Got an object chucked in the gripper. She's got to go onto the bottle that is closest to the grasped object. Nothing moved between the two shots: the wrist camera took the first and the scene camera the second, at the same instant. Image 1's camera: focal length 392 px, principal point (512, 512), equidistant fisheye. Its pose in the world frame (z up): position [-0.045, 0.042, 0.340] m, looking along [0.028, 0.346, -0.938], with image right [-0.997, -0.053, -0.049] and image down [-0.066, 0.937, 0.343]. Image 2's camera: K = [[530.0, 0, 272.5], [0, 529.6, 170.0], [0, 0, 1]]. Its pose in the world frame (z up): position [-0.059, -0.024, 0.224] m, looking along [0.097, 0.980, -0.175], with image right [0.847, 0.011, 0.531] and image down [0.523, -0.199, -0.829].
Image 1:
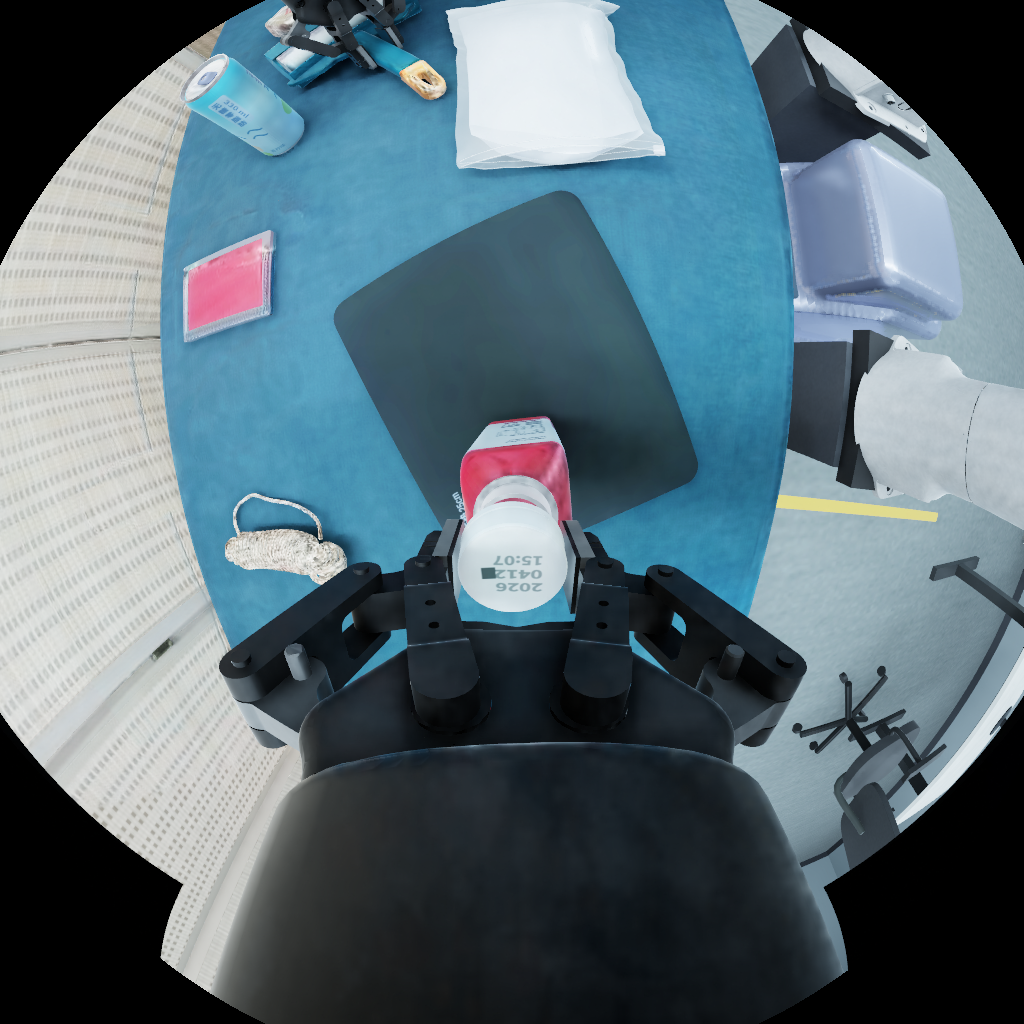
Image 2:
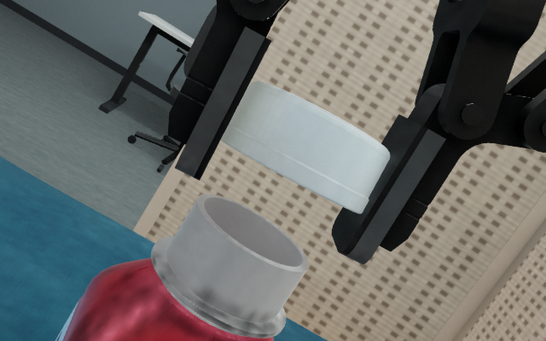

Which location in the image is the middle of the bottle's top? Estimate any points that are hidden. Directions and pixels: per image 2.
(254, 229)
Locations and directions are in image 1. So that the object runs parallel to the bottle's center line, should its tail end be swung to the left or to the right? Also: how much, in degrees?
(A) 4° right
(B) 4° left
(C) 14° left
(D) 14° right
B
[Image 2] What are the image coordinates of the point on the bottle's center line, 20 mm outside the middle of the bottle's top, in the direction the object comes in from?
(296, 165)
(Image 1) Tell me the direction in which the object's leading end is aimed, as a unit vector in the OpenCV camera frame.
[-0.01, -0.48, 0.88]
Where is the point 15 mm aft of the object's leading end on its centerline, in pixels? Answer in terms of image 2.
(318, 123)
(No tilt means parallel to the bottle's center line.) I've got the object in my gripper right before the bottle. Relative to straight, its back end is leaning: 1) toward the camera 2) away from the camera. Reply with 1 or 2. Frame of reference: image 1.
2
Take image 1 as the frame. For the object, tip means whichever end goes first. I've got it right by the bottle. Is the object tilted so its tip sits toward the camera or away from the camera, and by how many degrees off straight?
Tip toward the camera, 8°
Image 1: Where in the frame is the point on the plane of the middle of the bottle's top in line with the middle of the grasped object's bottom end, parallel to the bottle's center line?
(514, 530)
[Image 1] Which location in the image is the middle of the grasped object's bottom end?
(512, 547)
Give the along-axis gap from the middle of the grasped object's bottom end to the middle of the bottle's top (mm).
17.0 mm
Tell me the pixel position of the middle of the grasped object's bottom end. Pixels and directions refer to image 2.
(290, 176)
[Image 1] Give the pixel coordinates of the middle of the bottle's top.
(514, 531)
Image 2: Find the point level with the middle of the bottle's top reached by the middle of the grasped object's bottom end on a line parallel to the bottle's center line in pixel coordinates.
(254, 230)
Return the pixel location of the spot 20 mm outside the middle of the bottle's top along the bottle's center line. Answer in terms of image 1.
(511, 551)
